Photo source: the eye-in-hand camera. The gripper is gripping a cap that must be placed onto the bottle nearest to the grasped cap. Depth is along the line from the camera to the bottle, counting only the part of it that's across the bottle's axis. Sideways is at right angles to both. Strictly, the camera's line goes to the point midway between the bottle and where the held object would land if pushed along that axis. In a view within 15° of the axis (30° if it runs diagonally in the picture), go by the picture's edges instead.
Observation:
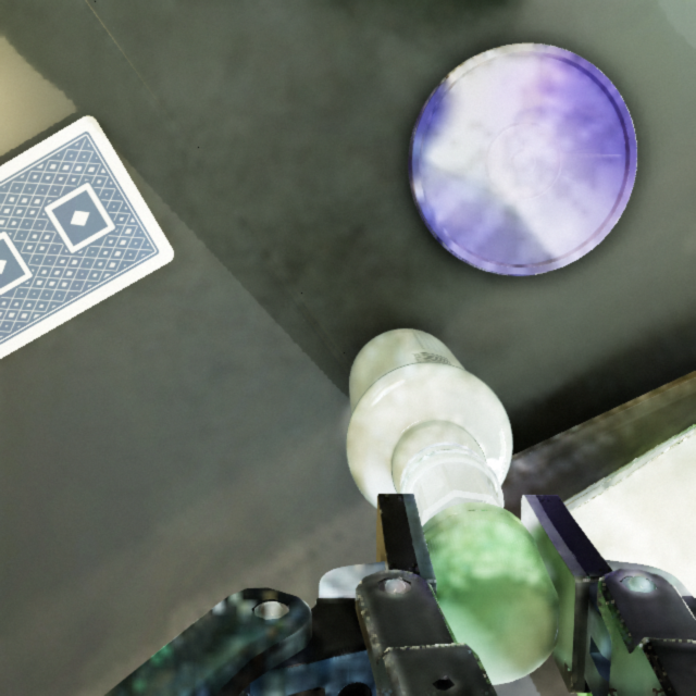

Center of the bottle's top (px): (464, 535)
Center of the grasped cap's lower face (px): (471, 557)
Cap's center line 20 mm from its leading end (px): (490, 618)
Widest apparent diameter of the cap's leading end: 125 px
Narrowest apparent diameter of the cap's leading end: 108 px
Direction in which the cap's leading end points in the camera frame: [-0.02, -0.30, 0.95]
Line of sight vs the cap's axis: 33°
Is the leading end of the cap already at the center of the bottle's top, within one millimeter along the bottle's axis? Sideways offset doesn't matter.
No
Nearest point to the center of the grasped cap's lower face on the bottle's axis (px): (473, 556)
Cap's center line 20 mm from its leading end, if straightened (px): (490, 604)
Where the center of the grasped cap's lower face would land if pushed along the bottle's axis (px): (463, 536)
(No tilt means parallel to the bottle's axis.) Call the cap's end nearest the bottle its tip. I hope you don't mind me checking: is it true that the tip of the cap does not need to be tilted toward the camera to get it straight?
Yes
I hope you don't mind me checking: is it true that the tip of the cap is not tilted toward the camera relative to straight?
No
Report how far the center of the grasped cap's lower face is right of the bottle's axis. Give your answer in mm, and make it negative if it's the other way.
0
